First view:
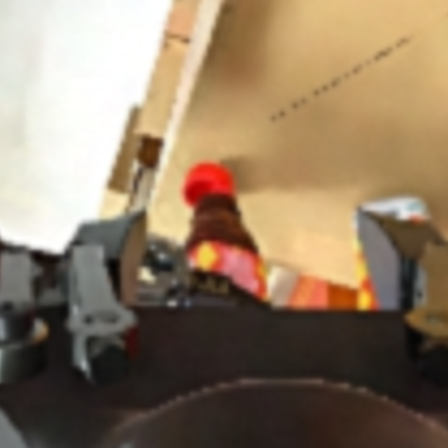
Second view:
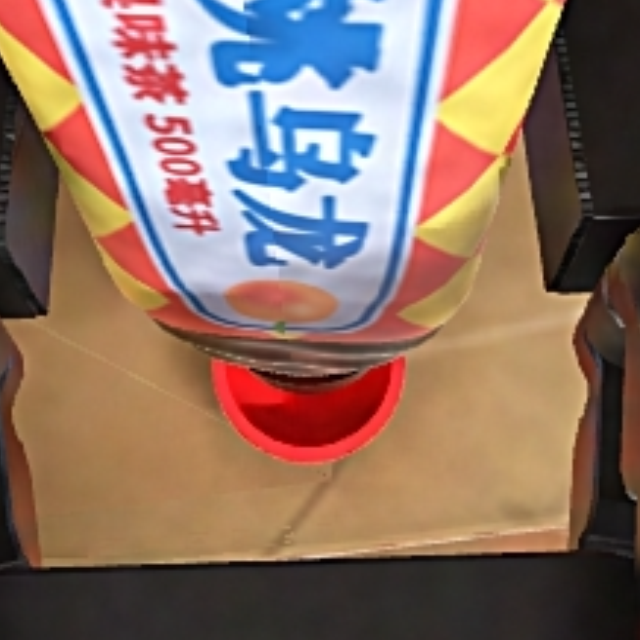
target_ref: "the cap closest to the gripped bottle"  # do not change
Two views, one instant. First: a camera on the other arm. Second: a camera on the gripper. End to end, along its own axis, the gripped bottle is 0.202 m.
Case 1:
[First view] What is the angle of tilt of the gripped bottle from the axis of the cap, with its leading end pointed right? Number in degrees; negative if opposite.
-9
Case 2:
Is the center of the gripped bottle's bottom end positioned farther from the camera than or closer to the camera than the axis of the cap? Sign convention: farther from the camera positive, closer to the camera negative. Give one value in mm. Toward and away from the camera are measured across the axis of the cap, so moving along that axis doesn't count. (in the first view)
2
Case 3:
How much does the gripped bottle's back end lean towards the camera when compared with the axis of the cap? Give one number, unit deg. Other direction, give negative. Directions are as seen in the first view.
-1
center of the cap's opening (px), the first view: [207, 195]
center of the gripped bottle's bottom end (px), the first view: [216, 207]
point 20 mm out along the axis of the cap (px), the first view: [204, 213]
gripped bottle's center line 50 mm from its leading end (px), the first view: [218, 258]
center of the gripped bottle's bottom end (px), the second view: [308, 312]
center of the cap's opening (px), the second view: [308, 361]
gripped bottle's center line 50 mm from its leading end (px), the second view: [301, 207]
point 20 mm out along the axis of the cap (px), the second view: [308, 345]
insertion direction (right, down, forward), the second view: [0.01, 0.34, 0.94]
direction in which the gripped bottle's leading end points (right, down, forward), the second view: [0.03, 0.47, 0.88]
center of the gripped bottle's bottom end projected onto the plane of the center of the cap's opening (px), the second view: [308, 320]
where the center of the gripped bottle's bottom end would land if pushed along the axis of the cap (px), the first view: [217, 199]
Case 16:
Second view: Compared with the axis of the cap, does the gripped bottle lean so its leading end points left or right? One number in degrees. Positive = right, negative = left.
1
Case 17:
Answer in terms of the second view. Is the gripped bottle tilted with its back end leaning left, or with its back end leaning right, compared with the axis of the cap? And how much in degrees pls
left, 1 degree
